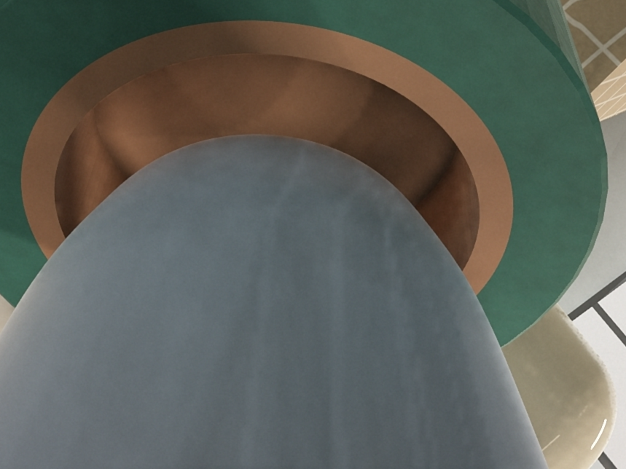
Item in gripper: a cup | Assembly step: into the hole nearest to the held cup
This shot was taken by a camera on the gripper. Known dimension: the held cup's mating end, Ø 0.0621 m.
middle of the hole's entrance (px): (266, 227)
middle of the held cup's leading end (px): (263, 258)
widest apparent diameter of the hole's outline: 426 px
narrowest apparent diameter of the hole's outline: 294 px
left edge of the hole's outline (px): (55, 206)
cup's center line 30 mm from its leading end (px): (251, 436)
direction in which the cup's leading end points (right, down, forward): [0.01, -0.65, 0.76]
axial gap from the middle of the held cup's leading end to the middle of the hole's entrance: 0.0054 m
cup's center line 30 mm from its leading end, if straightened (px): (243, 444)
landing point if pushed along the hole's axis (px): (265, 232)
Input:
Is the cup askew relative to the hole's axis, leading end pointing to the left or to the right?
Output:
left
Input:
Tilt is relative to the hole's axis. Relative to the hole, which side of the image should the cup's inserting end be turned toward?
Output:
Right
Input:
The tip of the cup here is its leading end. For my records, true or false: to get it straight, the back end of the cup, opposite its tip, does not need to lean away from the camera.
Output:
False
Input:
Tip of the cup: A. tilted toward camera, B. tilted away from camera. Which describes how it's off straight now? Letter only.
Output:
B
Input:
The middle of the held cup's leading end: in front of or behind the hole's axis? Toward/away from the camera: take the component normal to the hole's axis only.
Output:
behind
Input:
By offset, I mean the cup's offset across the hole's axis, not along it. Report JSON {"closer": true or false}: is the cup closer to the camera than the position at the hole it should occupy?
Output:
{"closer": false}
